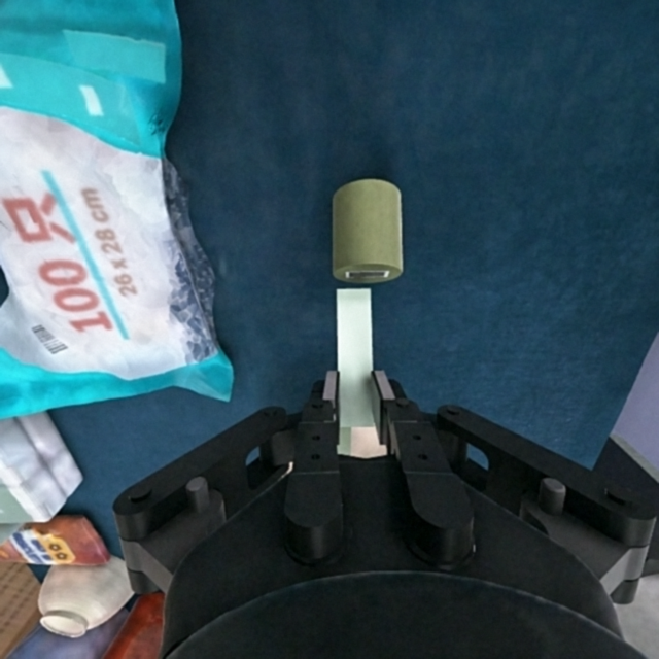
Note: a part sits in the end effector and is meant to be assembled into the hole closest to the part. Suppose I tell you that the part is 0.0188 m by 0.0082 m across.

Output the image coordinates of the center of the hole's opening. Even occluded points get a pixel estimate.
(367,274)
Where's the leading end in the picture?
(353,290)
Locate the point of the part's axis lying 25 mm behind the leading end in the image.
(354,333)
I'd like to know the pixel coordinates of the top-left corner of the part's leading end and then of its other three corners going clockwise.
(337,289), (370,288), (368,292), (336,292)
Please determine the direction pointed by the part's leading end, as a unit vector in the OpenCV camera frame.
[-0.01, -0.99, 0.11]
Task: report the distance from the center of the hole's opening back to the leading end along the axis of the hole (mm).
8.9
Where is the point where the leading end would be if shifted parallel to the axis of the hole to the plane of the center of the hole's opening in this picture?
(353,275)
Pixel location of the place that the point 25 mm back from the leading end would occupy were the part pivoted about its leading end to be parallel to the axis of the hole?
(353,333)
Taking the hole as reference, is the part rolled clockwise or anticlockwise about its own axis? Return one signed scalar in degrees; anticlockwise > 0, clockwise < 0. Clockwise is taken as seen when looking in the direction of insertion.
-3
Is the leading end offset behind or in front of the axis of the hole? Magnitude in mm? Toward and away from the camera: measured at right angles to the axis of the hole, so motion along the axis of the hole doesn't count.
2.3 mm behind
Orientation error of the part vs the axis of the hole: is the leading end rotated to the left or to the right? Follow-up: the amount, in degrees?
1° left
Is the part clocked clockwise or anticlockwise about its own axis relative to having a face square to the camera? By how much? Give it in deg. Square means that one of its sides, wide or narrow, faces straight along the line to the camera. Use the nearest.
4° clockwise
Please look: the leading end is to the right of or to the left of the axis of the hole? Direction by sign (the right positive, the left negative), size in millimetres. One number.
-8.0
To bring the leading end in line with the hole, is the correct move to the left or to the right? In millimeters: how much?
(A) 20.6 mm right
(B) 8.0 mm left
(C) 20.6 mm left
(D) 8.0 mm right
D
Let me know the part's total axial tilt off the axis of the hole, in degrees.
1
